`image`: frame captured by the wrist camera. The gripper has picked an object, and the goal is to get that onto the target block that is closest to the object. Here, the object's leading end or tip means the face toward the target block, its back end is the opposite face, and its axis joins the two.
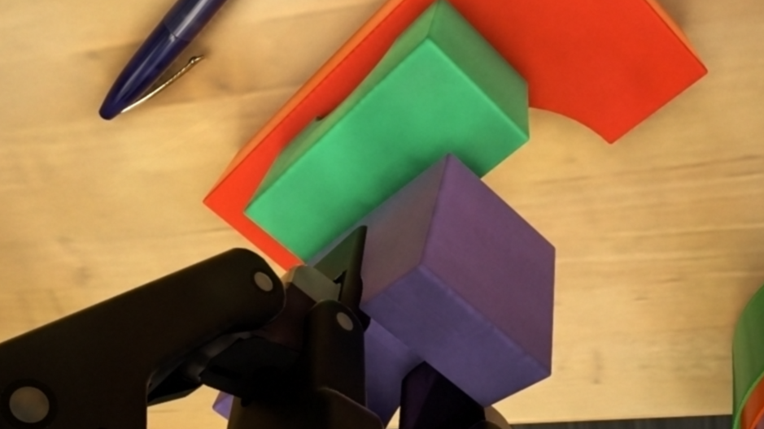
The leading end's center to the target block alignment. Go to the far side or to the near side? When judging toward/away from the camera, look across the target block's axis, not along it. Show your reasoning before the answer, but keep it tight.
Leading end at (401, 271), target block at (377, 179)
Gap along the axis ≈ 9.2 mm
Pushed straight on, it lands at (405, 250)
Its miss has a component of 61.3 px to the far side
Scale that way ≈ 3.03 px/mm
Offset = 61.3 / 3.03 = 20.2 mm
=> Near side

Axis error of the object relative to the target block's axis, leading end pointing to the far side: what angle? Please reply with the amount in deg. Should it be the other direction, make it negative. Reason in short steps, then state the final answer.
If it were straight, the object would be seen about 40° from end-on
It's seen about 45° from end-on
Its back end leans 45 - 40 = 5° to the far side, so its leading end points to the near side
=> -5

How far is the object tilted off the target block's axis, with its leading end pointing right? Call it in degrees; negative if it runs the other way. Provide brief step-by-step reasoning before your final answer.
Leading end at (401, 271)
30 mm back along its center line: (373, 360)
If it were straight, that would be at (382, 354)
The difference has a component of 7.5 px left
At about 4.37 px/mm, that's 7.5 / 4.37 = 1.7 mm
Its back end leans asin(1.7 / 30) = 3° that way, so its leading end points right
=> 3

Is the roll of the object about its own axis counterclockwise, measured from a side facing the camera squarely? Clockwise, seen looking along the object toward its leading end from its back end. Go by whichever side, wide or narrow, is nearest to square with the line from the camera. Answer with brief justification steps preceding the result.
Across its leading end, its midline runs from (348, 228) to (450, 312)
Square to the camera, that would run from (334, 249) to (468, 292)
So it's rolled about 29° clockwise
=> No

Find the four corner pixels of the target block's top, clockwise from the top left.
(239, 214), (425, 36), (533, 139), (338, 293)

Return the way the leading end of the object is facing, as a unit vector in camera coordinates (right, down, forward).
[0.20, -0.53, 0.82]
